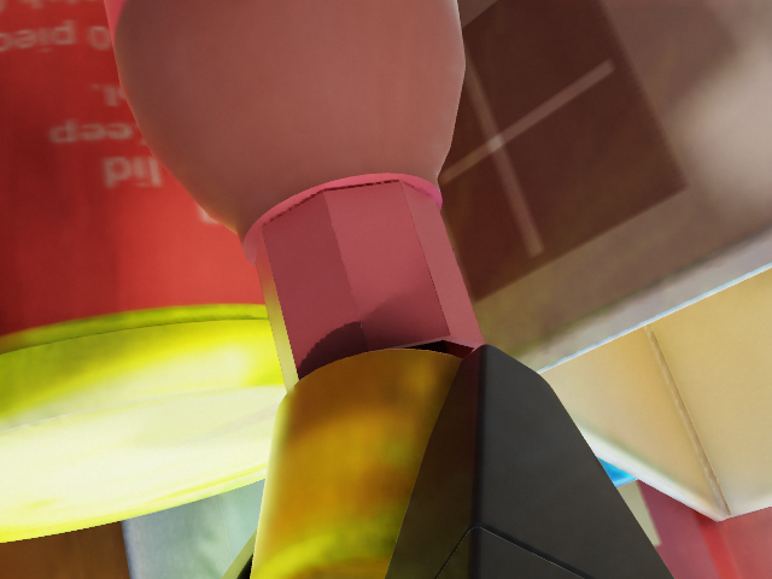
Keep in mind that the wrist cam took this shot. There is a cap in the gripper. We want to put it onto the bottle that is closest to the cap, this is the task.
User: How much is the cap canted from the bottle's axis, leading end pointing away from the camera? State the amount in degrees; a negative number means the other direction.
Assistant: 27
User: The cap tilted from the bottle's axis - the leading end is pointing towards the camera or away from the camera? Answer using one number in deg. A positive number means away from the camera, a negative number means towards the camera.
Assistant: 27
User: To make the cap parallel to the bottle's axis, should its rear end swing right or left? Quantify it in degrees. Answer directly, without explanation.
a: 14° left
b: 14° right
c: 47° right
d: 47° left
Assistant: b
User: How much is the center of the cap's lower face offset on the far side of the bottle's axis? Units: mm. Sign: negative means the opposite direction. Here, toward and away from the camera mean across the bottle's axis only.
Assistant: -3.6
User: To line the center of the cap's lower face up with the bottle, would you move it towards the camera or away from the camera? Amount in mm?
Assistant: 3.6 mm away
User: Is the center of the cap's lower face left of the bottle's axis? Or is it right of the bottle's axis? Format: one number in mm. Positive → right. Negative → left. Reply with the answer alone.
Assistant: 0.5
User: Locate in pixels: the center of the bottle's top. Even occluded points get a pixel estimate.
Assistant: (387, 376)
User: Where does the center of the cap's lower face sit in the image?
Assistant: (404, 423)
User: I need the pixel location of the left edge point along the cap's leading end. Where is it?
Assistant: (285, 434)
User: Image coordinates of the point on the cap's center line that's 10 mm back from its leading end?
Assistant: (403, 489)
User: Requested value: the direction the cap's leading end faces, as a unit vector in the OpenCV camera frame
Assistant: [0.03, -0.70, 0.71]
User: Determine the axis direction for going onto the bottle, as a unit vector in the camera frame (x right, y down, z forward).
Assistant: [-0.27, -0.90, 0.34]
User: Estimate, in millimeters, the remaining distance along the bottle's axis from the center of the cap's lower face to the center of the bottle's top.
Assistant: 7.7 mm
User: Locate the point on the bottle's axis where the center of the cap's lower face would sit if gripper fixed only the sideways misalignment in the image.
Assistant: (402, 428)
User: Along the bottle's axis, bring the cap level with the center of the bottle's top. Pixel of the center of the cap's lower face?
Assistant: (388, 368)
